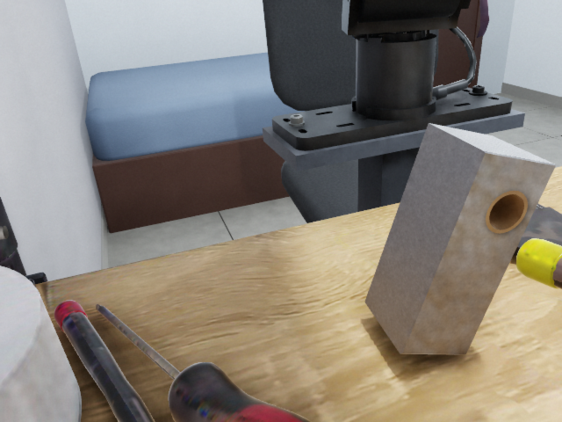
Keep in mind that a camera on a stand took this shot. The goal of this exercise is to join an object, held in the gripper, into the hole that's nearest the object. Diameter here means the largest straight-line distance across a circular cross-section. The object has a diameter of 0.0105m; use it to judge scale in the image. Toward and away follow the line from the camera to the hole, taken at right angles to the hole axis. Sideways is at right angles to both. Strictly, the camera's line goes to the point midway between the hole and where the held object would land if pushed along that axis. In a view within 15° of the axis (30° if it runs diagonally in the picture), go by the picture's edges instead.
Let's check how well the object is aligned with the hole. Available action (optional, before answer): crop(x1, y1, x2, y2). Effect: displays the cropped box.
crop(382, 130, 562, 310)
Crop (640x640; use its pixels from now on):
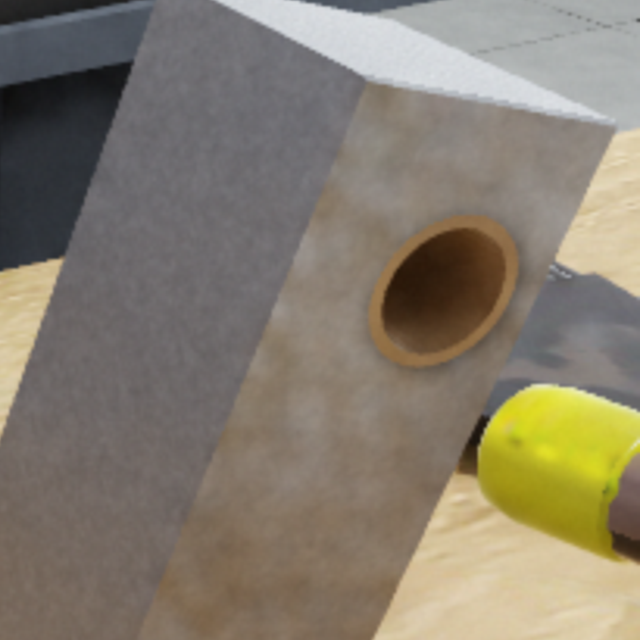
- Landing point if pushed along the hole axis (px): (359, 333)
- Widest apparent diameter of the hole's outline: 145 px
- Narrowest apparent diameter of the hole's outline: 100 px
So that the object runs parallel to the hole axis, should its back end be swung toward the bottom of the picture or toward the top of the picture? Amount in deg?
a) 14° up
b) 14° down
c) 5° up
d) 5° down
b
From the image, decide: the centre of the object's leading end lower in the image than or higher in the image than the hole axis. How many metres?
0.007 m lower
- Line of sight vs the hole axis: 47°
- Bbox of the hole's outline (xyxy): [381, 227, 504, 354]
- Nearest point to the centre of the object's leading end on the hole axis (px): (605, 396)
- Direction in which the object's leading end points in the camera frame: [-0.46, -0.26, 0.85]
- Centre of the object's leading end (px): (510, 443)
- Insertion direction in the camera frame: [-0.25, -0.42, 0.87]
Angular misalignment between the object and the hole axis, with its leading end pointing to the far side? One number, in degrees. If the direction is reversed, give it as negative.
-7
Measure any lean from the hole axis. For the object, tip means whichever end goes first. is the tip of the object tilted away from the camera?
no
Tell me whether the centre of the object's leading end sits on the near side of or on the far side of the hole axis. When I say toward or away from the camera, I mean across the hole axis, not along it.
Near side
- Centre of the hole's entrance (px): (443, 292)
